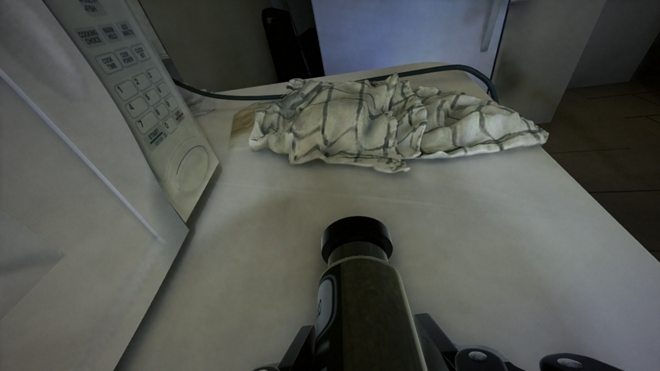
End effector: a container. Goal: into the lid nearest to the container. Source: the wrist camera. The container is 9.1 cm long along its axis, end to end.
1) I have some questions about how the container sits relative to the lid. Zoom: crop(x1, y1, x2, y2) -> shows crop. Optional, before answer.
crop(260, 151, 480, 371)
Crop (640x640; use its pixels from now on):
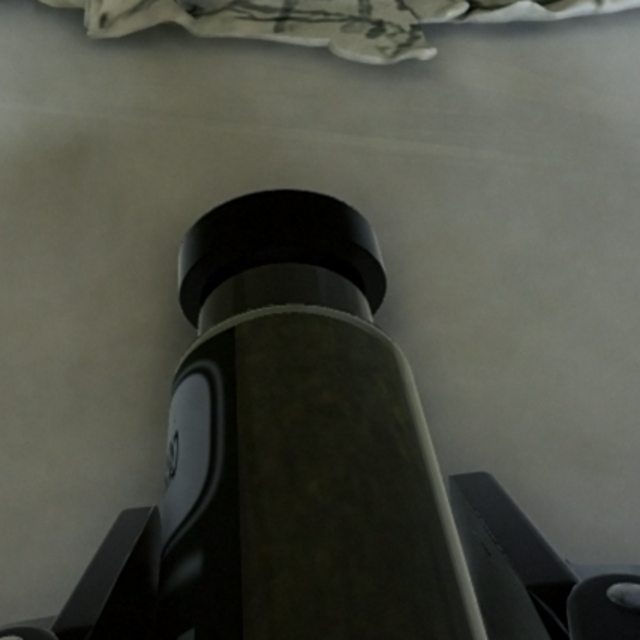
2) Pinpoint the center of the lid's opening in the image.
(282, 298)
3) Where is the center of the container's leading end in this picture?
(284, 325)
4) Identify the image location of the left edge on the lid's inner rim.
(201, 306)
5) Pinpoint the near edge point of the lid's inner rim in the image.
(276, 247)
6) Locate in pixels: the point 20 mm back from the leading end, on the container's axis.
(293, 416)
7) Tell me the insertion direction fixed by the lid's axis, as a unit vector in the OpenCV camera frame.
[-0.02, -0.64, 0.77]
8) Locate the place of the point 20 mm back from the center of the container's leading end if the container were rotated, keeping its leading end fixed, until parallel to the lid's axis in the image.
(296, 425)
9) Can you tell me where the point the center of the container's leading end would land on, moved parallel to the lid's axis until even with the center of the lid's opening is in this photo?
(280, 290)
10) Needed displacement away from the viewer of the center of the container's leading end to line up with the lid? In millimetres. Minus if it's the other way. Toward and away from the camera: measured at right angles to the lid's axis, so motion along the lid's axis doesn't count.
3.1
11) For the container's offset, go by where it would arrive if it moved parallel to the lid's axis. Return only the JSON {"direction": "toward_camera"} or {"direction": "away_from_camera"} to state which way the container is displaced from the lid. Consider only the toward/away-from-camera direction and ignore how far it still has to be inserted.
{"direction": "toward_camera"}
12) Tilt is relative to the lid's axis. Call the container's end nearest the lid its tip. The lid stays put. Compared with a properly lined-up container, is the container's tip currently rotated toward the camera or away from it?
The tip is rotated 9° away from the camera.
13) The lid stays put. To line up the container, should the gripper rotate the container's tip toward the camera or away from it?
Rotate the tip 9° toward the camera.
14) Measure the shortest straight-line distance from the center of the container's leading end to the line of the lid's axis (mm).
3.1
